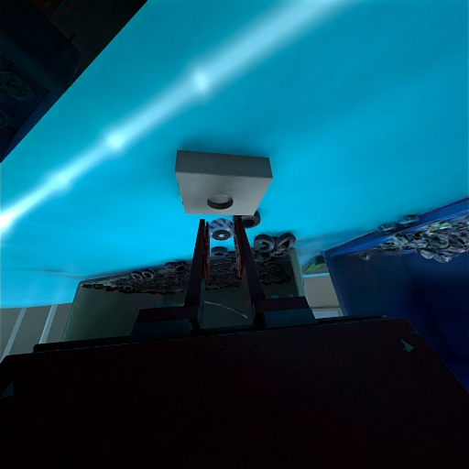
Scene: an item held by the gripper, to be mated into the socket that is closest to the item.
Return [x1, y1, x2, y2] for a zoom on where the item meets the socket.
[180, 170, 280, 270]
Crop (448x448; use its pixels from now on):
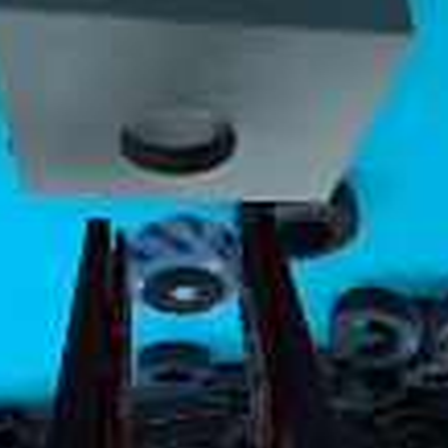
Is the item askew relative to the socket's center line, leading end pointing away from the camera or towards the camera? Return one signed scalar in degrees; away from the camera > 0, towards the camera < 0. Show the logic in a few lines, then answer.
Leading end at [182, 242]
10 mm back along its center line: [184, 284]
If it were straight, that would be at [183, 289]
The difference has a component of 4.2 px towards the camera
At about 2.07 px/mm, that's 4.2 / 2.07 = 2.0 mm
Its tail end leans asin(2.0 / 10) = 12° that way, so its leading end points away from the camera
Answer: +12
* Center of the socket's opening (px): [178, 144]
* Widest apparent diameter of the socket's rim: 119 px
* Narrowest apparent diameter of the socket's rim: 67 px
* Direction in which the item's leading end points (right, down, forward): [-0.08, -0.82, 0.56]
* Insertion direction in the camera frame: [-0.06, -0.92, 0.38]
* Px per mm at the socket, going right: 5.0
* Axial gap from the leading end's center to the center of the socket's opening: 20.6 mm
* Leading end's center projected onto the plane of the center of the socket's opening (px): [179, 151]
